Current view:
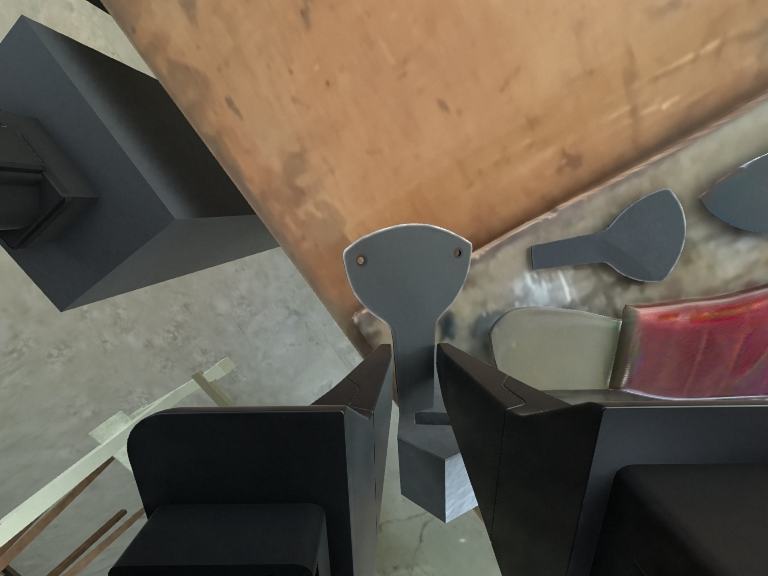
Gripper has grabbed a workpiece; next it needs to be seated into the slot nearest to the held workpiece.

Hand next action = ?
Swing the workpiece's back end 5 degrees closer to the camera, pivoting on its leading end. Turn it 23 degrees clockwise, as seen from its back end. Shift the workpiece 10 mm right and 3 mm farther from the camera. Then guide it straight in.

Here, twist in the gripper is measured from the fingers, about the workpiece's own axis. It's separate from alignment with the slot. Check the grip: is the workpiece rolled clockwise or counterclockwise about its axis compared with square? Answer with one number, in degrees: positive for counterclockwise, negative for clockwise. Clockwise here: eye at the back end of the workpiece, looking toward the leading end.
16
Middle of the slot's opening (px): (440, 418)
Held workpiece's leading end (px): (416, 411)
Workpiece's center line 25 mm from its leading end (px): (414, 353)
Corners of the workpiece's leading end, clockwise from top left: (399, 414), (432, 406), (433, 408), (400, 416)
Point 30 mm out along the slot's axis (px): (439, 353)

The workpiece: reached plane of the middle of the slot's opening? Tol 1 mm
No
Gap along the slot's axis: 5 mm
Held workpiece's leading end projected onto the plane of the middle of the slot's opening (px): (417, 422)
